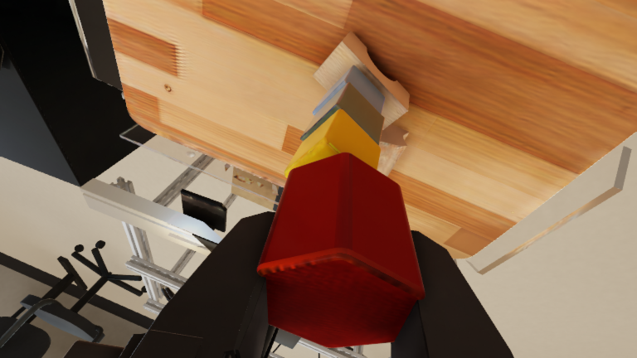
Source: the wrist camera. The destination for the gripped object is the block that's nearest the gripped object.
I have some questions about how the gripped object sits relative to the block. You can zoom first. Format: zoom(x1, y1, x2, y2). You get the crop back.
zoom(210, 8, 560, 358)
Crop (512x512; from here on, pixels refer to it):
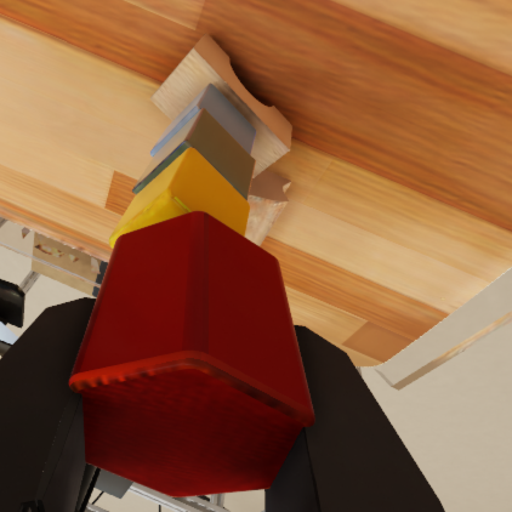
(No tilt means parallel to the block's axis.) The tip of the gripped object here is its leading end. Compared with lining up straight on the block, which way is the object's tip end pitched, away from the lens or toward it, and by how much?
Away from the lens, 7°
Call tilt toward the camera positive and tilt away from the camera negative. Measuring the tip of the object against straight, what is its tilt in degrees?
-7°
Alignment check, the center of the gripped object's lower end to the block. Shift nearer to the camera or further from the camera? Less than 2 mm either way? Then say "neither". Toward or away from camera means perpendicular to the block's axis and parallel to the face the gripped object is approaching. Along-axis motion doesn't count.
Further
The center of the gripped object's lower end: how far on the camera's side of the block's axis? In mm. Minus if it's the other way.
8.1
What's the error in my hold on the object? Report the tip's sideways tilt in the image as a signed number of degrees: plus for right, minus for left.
-9°
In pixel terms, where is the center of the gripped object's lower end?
(190, 282)
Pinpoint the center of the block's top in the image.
(170, 252)
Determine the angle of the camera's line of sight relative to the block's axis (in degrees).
42 degrees
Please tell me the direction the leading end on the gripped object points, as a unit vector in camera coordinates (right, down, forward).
[0.10, -0.58, 0.81]
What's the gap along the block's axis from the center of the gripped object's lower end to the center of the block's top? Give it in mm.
16.5 mm
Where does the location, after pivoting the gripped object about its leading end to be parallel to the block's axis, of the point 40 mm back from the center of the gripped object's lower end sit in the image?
(140, 439)
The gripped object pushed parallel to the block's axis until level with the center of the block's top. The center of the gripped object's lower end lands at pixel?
(203, 241)
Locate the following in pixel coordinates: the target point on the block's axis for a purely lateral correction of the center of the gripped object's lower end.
(154, 291)
